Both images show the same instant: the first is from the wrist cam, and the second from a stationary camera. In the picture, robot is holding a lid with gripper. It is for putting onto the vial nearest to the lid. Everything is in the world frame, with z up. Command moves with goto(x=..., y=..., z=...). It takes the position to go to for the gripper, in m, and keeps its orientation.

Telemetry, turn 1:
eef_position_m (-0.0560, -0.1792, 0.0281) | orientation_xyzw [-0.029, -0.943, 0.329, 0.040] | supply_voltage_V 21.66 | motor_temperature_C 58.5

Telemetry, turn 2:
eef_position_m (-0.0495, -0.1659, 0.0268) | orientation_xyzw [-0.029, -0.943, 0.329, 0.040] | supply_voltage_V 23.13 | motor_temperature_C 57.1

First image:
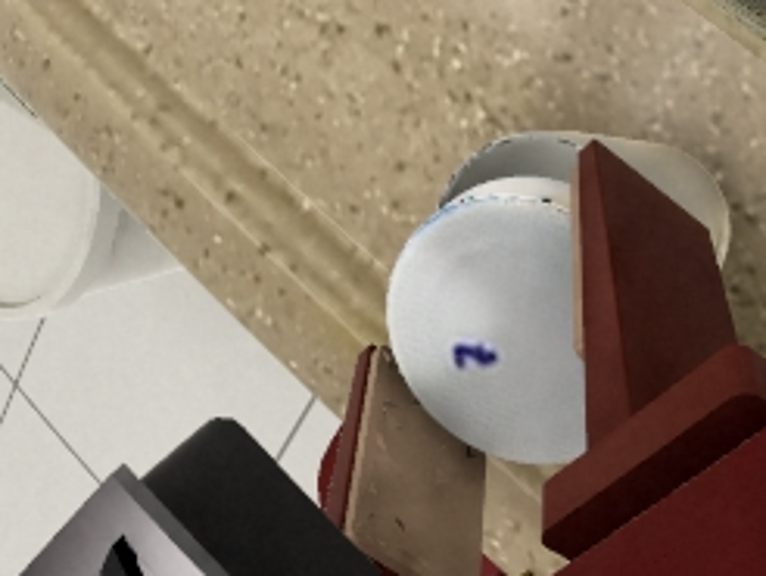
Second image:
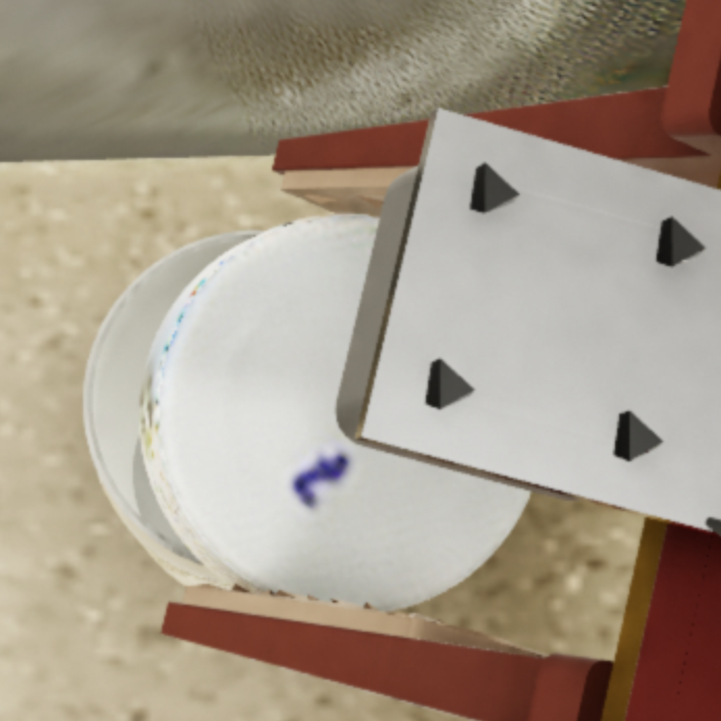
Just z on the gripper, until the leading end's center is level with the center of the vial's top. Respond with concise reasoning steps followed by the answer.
Now at (-0.0495, -0.1659, 0.0268)
Move by (0.0000, 0.0000, -0.0075)
x: -0.0495 + 0.0000 = -0.0495
y: -0.1659 + 0.0000 = -0.1659
z: 0.0268 - 0.0075 = 0.0193
Answer: goto(x=-0.0495, y=-0.1659, z=0.0193)

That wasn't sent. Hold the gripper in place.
goto(x=-0.0495, y=-0.1659, z=0.0268)
